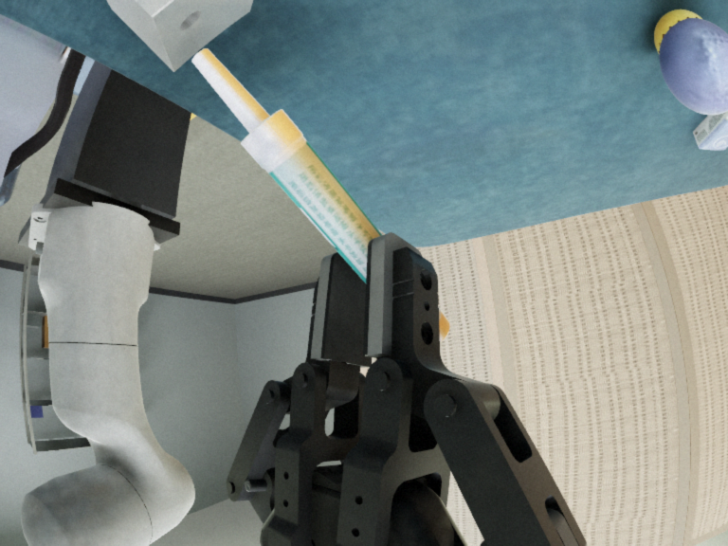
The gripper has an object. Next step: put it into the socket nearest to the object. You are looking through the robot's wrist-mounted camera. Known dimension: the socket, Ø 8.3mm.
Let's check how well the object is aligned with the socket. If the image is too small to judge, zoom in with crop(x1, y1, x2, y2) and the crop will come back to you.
crop(130, 0, 300, 170)
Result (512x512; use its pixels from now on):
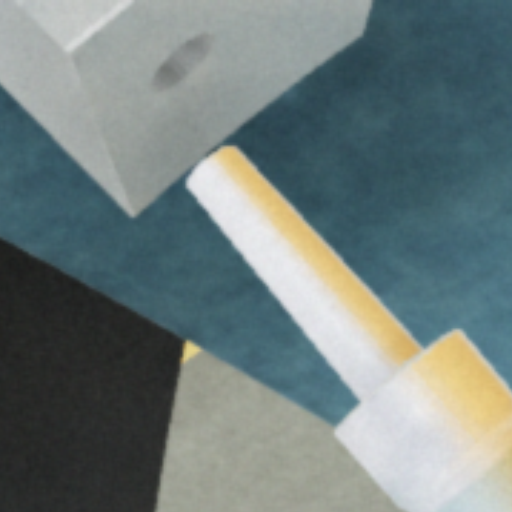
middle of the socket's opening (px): (182, 62)
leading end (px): (210, 166)
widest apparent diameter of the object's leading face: 63 px
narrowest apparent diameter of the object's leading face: 19 px
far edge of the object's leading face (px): (217, 172)
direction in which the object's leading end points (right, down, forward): [-0.58, -0.67, -0.46]
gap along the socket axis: 12.7 mm
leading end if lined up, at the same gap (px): (257, 137)
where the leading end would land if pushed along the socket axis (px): (133, 88)
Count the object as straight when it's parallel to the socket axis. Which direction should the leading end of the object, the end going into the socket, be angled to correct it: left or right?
left
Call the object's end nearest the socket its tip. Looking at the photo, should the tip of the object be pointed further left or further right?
It should be pointed further left.
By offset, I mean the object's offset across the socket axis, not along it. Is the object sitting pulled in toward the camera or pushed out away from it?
Pulled in toward the camera, 4.3 mm.
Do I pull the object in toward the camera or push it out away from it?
Push it out away from the camera, 4.3 mm.
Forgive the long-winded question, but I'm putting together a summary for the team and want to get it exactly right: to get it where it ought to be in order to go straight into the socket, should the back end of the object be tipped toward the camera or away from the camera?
Away
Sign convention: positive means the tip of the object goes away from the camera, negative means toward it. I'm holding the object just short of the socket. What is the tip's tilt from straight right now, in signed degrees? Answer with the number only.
3
